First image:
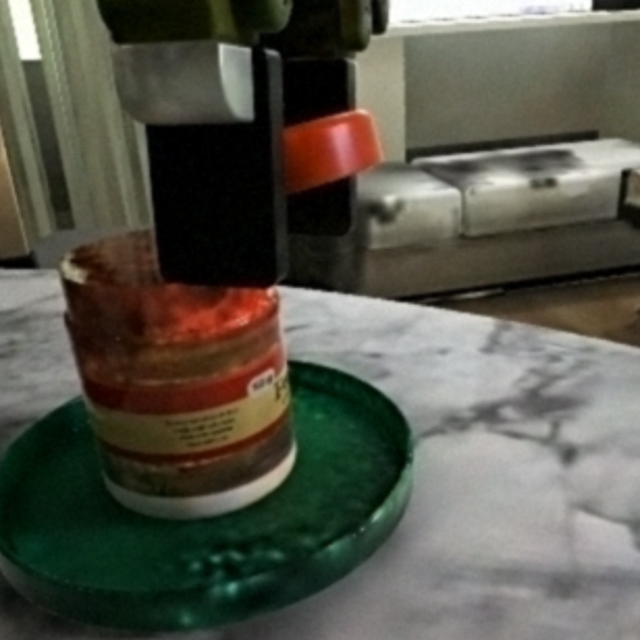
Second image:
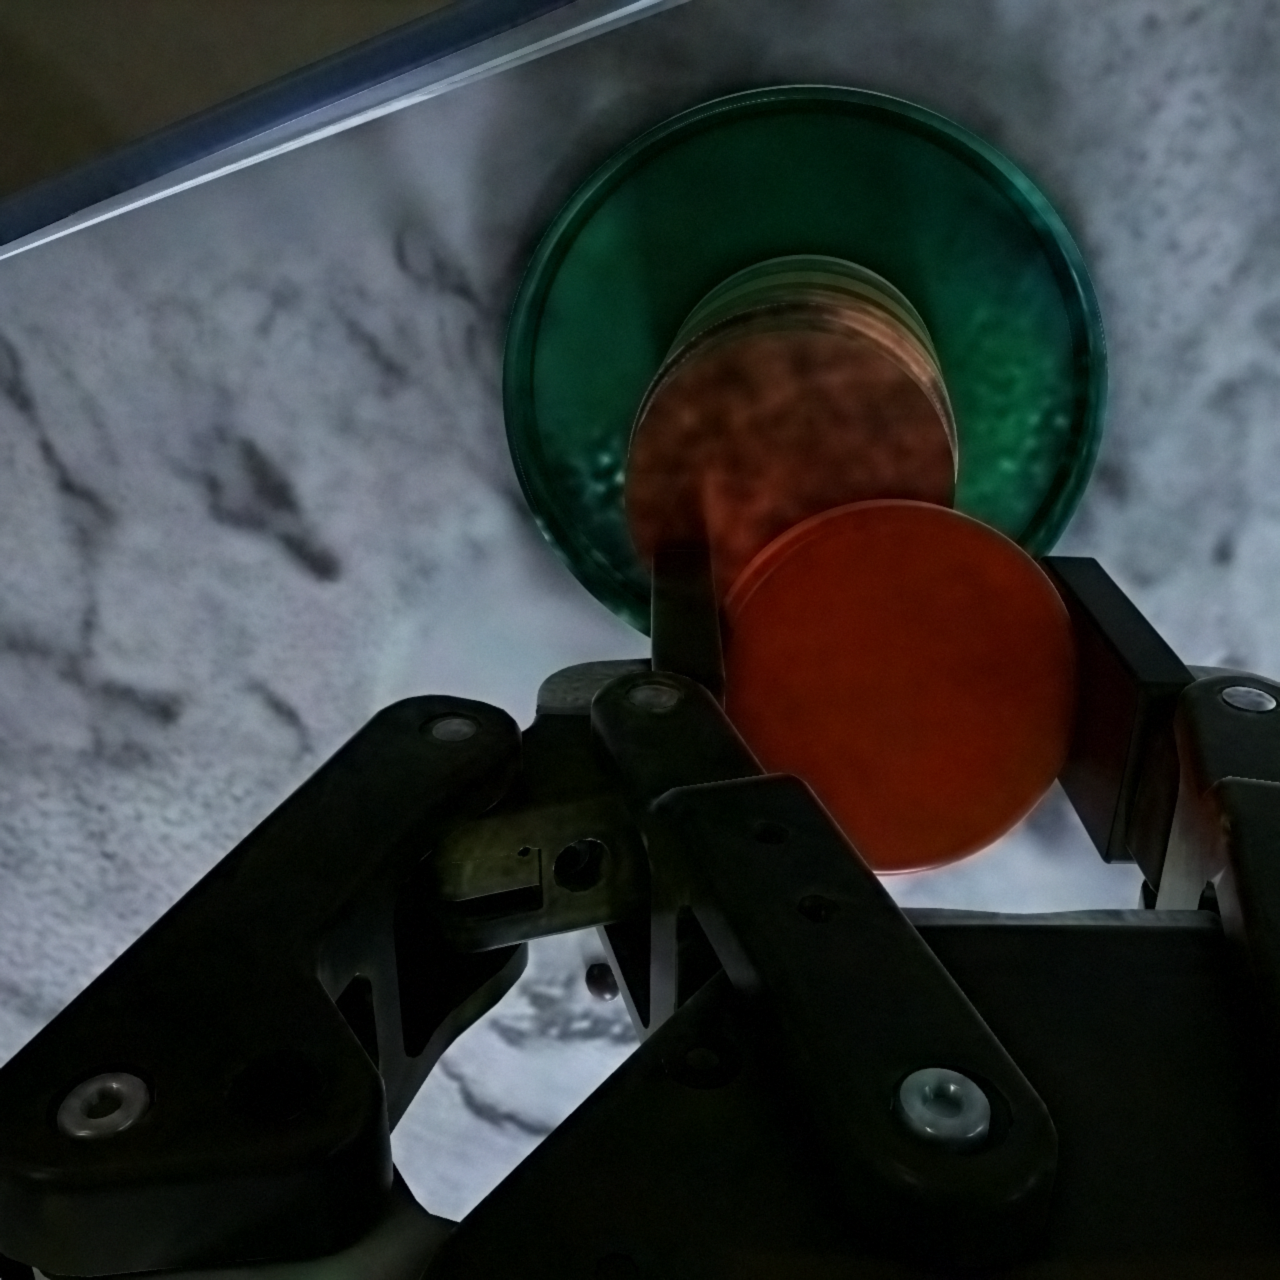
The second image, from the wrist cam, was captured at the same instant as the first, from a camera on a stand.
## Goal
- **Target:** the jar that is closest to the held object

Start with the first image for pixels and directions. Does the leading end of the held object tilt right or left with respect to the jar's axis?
right
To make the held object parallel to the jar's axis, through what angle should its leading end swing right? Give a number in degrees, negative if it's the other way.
-11
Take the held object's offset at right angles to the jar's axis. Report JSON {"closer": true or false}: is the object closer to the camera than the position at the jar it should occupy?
{"closer": false}
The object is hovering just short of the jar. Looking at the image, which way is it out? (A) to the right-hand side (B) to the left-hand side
A
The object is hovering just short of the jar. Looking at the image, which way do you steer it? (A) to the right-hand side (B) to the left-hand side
B
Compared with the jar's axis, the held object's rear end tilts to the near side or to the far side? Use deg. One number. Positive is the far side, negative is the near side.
+11
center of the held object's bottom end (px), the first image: [276, 192]
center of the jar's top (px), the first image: [163, 251]
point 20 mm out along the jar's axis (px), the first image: [147, 146]
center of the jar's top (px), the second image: [786, 495]
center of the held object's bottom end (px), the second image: [880, 679]
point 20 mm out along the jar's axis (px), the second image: [786, 557]
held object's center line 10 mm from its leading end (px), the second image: [896, 699]
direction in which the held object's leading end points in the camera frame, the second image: [0.01, -0.19, 0.98]
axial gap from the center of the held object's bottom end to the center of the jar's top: 8.8 mm
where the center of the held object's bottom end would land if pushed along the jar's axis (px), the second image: [876, 647]
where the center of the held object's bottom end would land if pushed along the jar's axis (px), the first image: [280, 236]
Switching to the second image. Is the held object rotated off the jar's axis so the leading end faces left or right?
left
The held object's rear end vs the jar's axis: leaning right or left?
right
